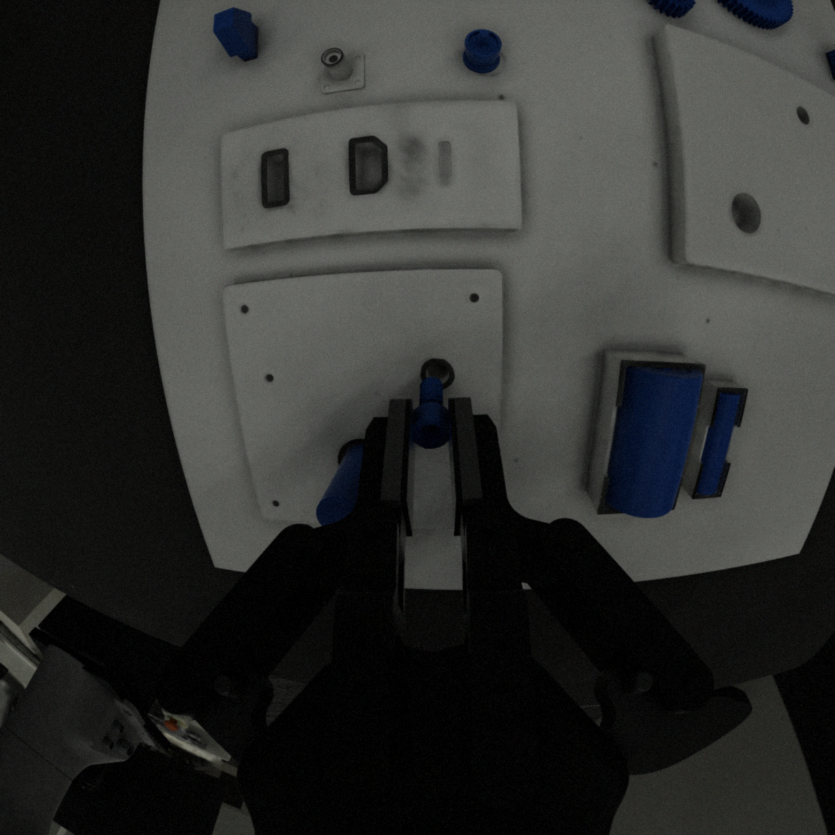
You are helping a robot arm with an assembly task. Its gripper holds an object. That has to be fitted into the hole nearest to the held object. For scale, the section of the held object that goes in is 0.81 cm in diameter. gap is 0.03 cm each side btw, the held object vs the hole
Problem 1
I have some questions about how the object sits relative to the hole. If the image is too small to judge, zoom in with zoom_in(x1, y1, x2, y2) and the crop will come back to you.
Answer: zoom_in(370, 330, 480, 440)
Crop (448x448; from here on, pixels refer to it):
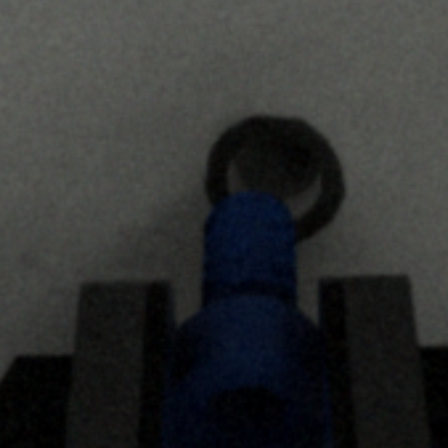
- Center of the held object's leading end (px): (249, 226)
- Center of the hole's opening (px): (273, 182)
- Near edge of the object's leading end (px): (257, 186)
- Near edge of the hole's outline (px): (282, 136)
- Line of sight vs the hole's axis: 15 degrees
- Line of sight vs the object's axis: 31 degrees
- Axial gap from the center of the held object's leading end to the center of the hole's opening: 7.5 mm
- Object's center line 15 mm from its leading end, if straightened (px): (239, 279)
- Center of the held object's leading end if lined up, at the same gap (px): (270, 204)
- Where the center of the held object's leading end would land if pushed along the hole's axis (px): (253, 203)

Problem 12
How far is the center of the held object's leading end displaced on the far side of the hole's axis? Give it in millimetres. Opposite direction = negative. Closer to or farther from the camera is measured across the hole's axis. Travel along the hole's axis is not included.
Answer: 2.4

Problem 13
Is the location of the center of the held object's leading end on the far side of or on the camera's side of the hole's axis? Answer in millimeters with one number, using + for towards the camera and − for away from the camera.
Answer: -2.4

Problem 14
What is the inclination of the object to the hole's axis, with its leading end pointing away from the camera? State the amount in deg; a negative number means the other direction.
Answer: -14

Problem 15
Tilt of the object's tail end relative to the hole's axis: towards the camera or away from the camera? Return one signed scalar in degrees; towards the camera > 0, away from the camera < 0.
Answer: -14
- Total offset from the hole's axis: 2.8 mm
